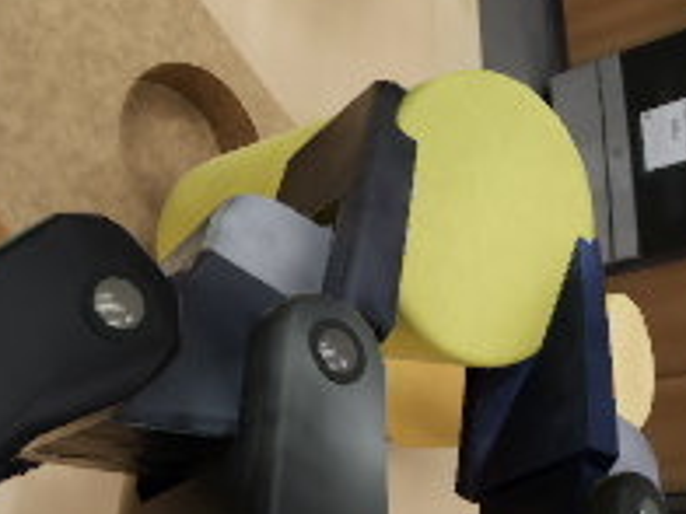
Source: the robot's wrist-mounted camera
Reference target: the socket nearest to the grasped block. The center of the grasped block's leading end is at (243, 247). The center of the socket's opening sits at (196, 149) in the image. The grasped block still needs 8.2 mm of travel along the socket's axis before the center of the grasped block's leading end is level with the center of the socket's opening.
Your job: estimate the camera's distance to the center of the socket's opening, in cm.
17.0 cm
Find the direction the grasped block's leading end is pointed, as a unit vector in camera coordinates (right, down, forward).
[-0.48, 0.19, 0.85]
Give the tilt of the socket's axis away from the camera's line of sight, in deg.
43°
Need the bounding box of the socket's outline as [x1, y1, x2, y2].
[119, 62, 263, 240]
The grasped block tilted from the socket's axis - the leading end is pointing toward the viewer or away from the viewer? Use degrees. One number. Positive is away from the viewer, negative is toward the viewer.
18
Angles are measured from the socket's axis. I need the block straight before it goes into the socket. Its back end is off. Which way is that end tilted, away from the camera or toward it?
Toward the camera.
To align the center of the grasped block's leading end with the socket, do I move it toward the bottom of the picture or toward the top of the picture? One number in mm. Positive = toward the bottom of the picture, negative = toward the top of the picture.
-22.5
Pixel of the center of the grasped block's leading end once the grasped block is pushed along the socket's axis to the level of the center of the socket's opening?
(217, 254)
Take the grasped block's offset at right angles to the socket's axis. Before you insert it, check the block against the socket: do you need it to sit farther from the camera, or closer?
Farther
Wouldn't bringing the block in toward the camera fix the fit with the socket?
No
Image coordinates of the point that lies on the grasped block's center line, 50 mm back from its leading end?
(389, 233)
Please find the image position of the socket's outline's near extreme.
(124, 168)
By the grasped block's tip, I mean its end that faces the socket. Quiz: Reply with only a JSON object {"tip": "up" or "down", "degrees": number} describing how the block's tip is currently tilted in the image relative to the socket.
{"tip": "up", "degrees": 2}
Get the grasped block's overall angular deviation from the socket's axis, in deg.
19°
